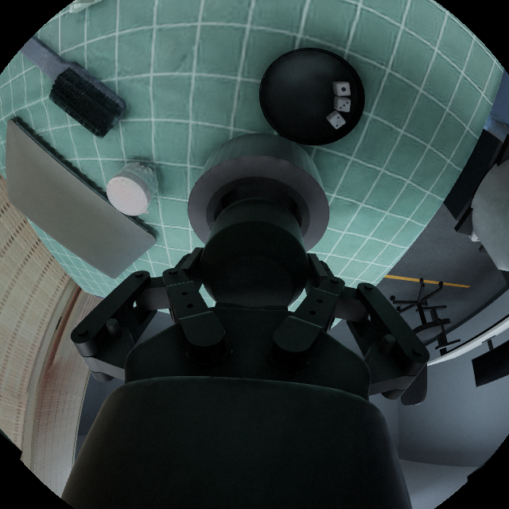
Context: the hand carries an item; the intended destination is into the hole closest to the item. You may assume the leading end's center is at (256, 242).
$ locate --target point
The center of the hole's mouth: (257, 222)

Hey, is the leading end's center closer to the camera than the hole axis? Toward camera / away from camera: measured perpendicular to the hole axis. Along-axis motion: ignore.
No

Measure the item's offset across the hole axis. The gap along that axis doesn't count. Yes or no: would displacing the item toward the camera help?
Yes

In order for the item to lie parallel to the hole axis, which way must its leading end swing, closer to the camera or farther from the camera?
Closer
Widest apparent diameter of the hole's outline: 88 px
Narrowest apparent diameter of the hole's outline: 66 px
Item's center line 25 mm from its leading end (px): (255, 256)
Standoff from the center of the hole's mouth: 18.7 mm
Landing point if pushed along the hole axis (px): (257, 227)
